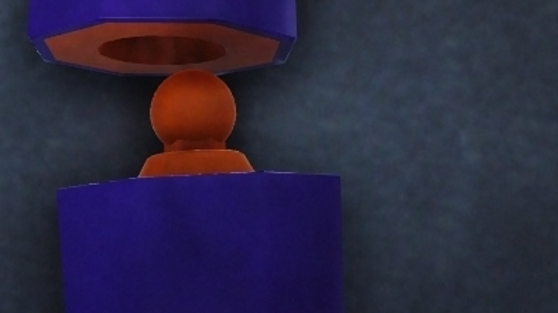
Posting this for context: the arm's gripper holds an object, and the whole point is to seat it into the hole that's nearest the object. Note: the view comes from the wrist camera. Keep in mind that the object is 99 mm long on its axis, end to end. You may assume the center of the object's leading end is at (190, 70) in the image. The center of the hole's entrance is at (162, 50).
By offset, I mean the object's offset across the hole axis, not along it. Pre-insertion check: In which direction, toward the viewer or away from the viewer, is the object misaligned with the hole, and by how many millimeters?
Toward the viewer, 4.1 mm

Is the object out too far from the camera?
No

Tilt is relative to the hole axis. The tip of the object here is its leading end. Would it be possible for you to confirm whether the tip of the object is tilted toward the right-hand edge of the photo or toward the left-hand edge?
It is tilted toward the left-hand edge.

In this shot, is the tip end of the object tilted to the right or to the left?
It's tilted to the left.

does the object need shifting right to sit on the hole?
no
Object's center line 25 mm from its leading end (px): (200, 265)
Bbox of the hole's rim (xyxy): [99, 36, 224, 62]
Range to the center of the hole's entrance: 13.2 cm
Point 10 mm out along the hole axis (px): (161, 124)
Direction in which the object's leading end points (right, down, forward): [-0.05, -0.99, 0.10]
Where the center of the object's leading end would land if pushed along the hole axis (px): (191, 44)
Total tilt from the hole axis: 3.8 degrees
